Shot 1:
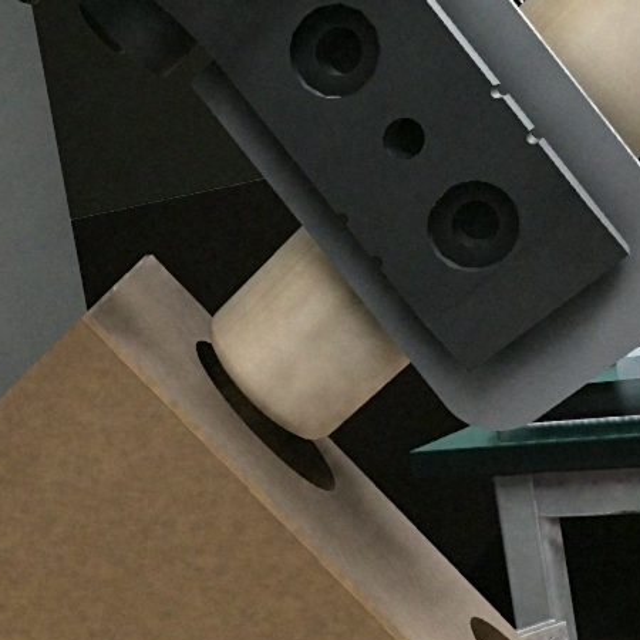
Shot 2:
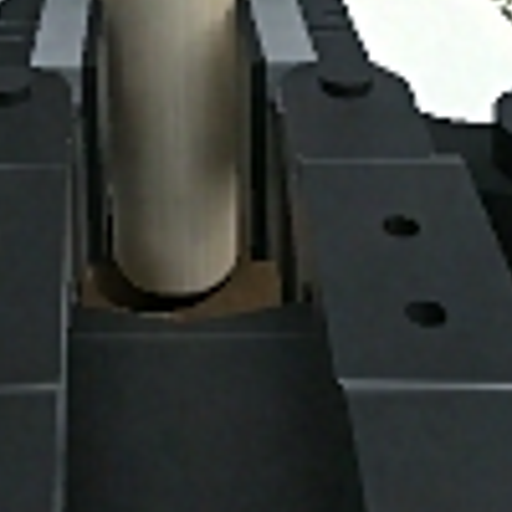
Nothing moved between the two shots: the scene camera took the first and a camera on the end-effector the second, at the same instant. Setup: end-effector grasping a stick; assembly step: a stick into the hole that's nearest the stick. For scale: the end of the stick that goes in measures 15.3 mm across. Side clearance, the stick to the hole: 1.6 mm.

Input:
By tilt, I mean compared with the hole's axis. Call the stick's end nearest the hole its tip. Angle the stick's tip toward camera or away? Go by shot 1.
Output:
toward

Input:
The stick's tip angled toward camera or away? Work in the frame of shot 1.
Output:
away

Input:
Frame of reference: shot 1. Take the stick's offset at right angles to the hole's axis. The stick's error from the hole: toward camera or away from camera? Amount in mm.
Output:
Toward camera, 2 mm.

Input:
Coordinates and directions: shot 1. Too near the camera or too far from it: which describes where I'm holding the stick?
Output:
Too near the camera.

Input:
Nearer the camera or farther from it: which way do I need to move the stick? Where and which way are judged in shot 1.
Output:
Farther from it.

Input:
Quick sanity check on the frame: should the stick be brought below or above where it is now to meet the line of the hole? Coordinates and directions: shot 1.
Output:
Below

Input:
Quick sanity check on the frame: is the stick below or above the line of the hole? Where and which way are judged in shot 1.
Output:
Above
